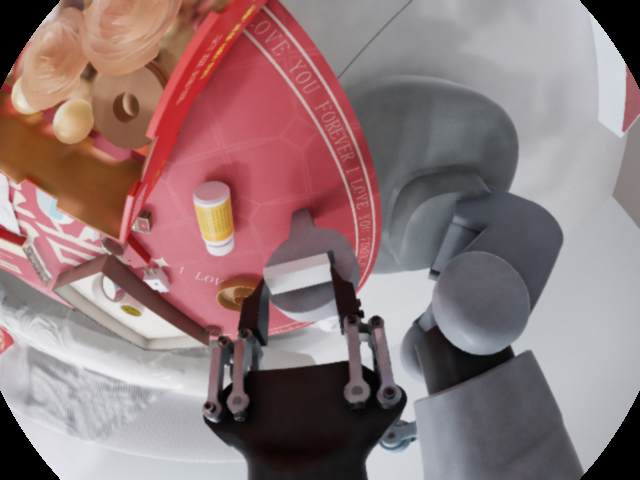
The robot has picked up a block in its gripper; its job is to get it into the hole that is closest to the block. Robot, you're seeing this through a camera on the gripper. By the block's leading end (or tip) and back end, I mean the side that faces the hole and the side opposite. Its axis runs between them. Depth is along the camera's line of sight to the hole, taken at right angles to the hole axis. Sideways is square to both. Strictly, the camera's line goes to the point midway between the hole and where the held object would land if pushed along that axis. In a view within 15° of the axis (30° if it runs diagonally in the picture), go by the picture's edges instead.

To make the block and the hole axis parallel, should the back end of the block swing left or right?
Left
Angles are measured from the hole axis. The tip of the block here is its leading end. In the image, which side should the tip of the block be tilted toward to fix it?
Right
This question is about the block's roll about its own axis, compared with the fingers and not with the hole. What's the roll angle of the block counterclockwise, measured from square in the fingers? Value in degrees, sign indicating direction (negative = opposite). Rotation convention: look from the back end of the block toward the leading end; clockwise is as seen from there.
6
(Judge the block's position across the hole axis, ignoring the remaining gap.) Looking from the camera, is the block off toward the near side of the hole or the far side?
Near side
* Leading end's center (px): (301, 282)
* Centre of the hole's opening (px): (305, 266)
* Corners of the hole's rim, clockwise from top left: (277, 268), (332, 249), (335, 263), (278, 281)
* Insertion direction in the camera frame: [0.35, 0.60, 0.72]
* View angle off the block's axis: 36°
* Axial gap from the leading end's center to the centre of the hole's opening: 6.5 mm
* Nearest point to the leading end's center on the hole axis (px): (302, 262)
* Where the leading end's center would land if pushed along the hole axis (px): (304, 286)
